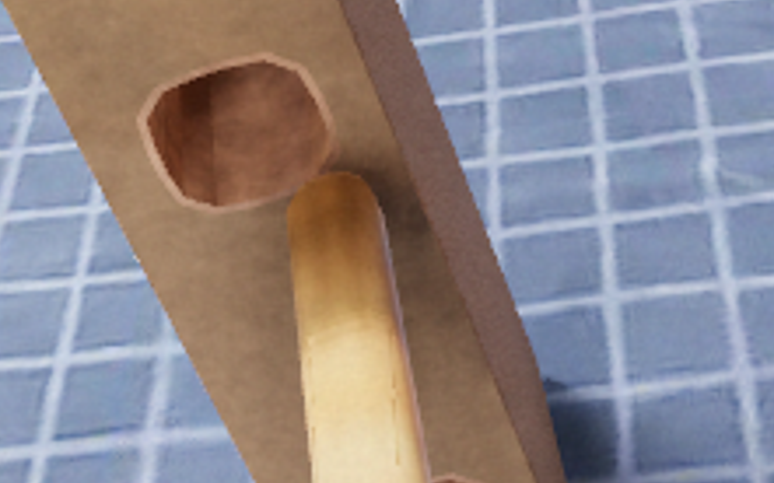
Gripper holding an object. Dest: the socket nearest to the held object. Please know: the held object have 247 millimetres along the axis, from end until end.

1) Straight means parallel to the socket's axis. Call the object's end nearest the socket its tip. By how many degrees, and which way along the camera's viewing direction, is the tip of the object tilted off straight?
9.1° away from the camera
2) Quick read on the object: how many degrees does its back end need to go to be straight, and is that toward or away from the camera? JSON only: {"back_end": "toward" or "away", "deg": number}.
{"back_end": "away", "deg": 9.1}
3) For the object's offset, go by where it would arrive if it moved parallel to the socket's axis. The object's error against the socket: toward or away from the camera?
Away
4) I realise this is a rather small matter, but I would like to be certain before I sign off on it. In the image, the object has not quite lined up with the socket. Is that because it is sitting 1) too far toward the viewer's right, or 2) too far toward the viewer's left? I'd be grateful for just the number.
1
